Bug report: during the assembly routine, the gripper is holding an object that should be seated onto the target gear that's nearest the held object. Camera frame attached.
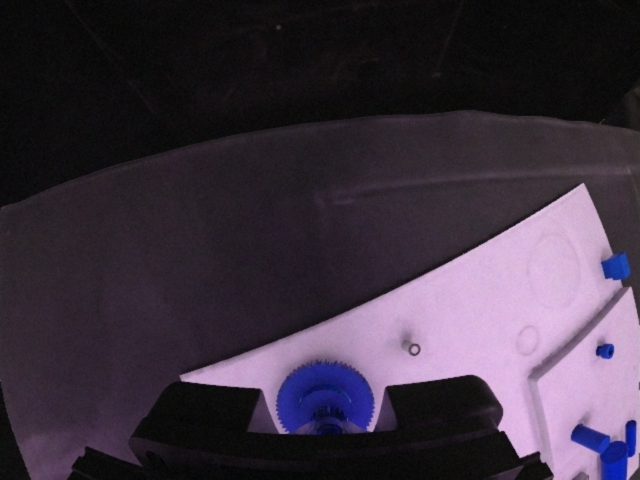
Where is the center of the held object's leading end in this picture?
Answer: (328, 421)
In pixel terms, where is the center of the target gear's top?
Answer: (325, 414)
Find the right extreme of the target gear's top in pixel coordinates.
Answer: (353, 413)
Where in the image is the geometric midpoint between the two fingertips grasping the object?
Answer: (328, 426)
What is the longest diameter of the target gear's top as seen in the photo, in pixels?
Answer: 56
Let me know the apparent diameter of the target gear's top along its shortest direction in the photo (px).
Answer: 49
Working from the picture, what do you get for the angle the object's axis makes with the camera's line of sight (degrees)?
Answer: 25
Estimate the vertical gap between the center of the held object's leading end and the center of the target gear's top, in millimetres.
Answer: 1.5
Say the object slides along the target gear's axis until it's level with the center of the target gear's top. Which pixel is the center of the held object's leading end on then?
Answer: (328, 420)
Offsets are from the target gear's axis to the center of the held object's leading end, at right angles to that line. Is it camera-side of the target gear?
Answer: No.
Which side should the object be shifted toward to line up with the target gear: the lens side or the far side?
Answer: the lens side
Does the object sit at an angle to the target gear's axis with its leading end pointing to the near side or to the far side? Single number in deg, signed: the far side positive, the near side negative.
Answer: -1
